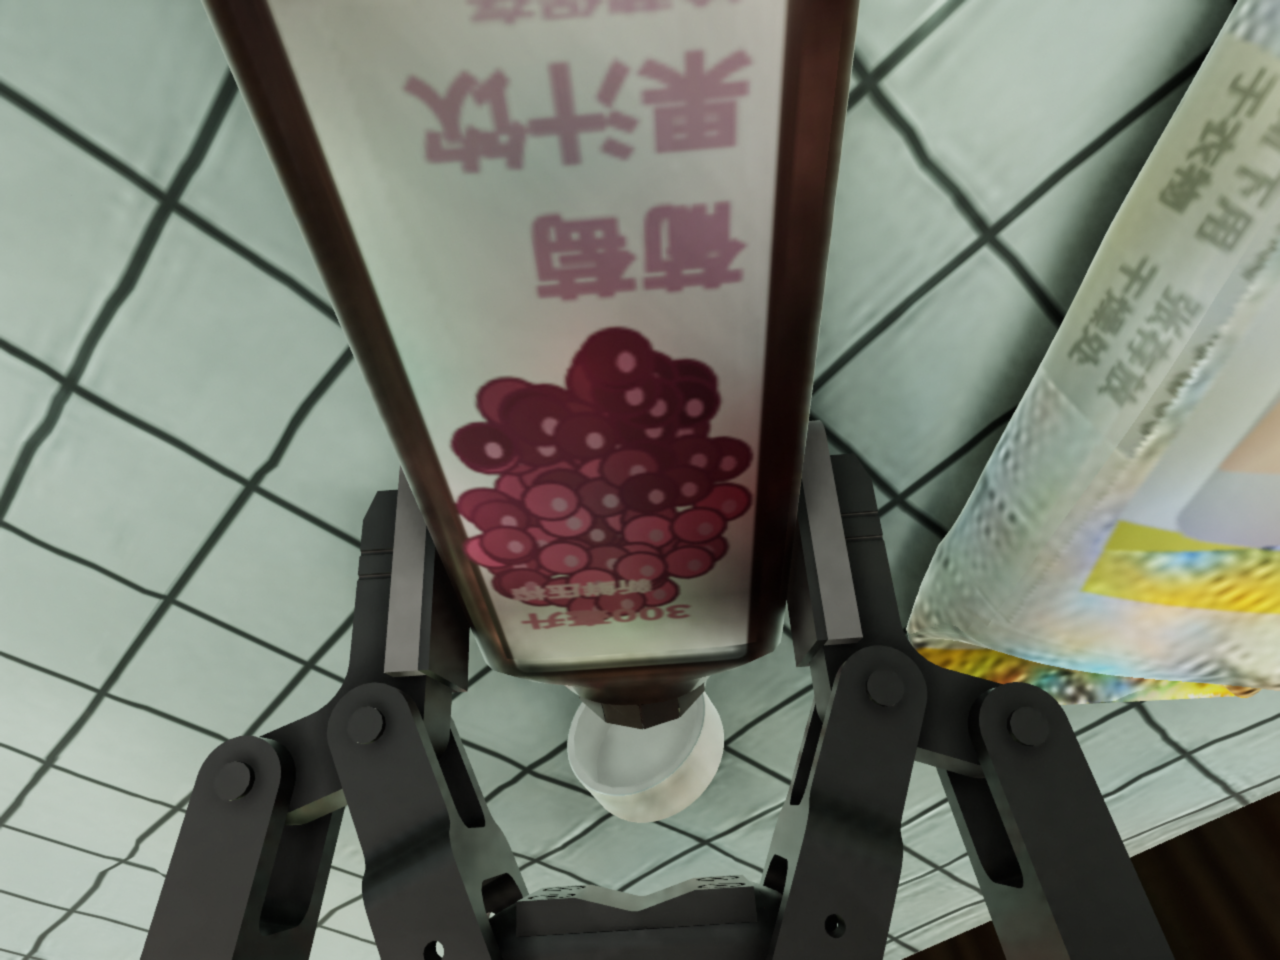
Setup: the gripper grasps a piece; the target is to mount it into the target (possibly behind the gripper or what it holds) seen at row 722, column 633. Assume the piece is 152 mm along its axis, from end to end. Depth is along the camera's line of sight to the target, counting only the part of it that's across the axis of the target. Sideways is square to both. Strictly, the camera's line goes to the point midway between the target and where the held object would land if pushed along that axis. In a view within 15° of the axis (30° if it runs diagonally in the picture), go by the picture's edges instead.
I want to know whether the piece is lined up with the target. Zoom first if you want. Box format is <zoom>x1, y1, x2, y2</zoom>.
<zoom>310, 230, 960, 880</zoom>
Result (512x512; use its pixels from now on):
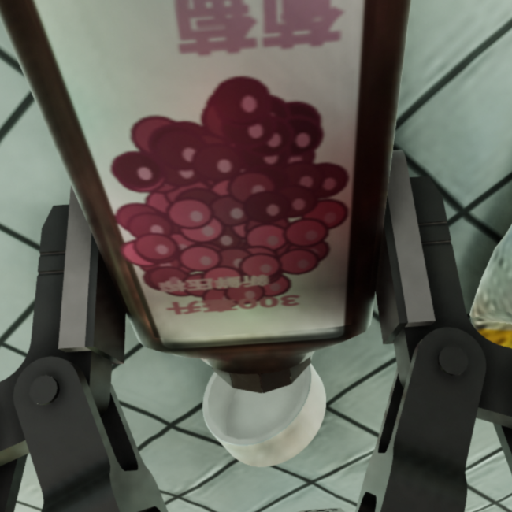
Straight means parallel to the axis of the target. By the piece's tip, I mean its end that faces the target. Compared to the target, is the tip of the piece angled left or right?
Left.
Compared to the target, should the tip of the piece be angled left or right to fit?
Right.
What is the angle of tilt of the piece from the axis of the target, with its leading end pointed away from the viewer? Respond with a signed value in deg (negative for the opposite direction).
+18
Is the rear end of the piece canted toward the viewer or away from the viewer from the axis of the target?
toward
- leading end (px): [260, 341]
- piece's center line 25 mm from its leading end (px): [253, 292]
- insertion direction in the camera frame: [0.41, 0.72, 0.56]
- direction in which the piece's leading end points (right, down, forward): [0.07, 0.68, 0.73]
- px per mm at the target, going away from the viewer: 2.5
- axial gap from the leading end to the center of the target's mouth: 19.6 mm
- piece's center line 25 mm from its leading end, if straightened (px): [222, 286]
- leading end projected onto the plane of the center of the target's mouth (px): [286, 378]
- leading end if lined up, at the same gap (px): [227, 352]
